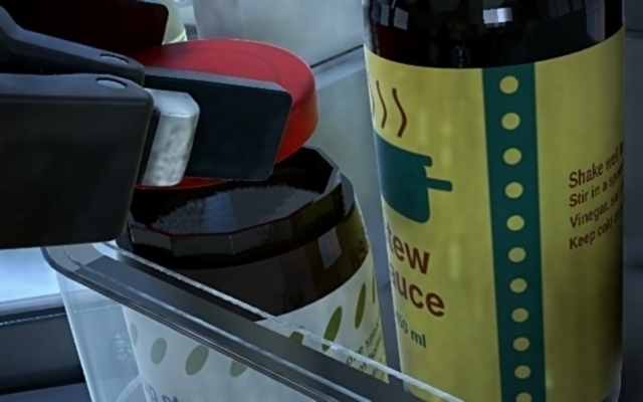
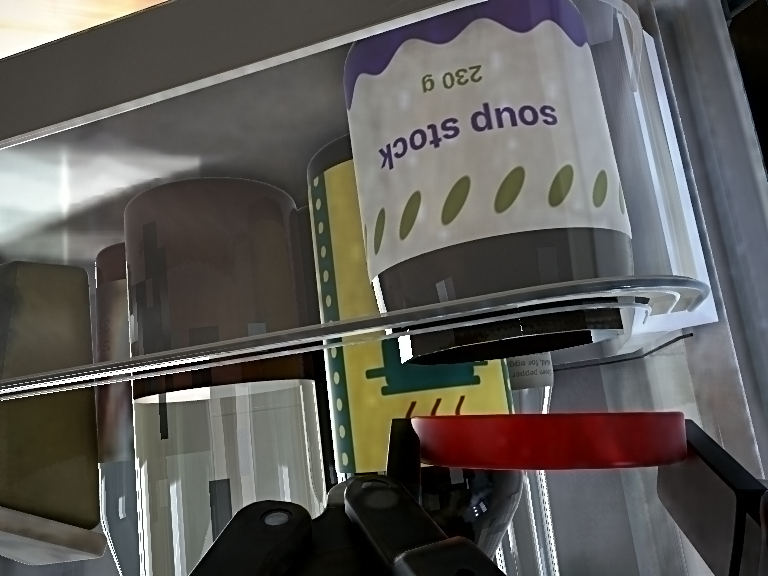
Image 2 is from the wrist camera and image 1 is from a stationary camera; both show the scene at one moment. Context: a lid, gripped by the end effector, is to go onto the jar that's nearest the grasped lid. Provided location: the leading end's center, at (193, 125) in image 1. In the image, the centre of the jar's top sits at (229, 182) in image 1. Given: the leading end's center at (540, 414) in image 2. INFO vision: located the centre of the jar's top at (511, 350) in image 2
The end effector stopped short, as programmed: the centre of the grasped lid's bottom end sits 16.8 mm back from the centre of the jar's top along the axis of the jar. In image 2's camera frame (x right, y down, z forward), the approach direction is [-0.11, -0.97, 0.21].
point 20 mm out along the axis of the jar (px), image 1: (216, 111)
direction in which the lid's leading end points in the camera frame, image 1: [0.07, 0.85, 0.52]
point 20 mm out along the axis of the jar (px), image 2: (523, 428)
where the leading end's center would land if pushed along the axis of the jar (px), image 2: (530, 346)
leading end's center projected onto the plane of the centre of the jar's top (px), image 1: (205, 184)
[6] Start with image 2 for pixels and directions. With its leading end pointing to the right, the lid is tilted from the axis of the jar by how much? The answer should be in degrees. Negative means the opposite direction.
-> 5
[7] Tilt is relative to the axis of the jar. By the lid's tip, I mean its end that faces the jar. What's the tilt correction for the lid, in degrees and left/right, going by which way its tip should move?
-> 5° left
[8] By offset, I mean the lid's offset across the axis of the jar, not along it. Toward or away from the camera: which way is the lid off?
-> Toward the camera
